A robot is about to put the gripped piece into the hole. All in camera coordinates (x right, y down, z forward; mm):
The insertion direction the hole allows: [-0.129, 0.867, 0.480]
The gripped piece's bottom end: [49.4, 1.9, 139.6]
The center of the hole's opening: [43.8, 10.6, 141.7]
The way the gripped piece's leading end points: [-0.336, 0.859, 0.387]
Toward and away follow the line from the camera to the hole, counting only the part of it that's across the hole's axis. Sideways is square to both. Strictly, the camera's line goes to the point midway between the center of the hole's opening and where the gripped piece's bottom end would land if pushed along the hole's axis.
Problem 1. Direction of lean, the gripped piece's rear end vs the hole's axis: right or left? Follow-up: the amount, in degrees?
right, 9°

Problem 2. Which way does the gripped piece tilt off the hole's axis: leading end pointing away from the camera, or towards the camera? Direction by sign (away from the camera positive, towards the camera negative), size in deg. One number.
-9

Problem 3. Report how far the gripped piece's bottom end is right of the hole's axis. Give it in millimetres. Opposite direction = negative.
3.0

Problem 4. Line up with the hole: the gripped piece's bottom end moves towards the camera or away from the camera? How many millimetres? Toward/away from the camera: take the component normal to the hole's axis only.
towards, 4.0 mm
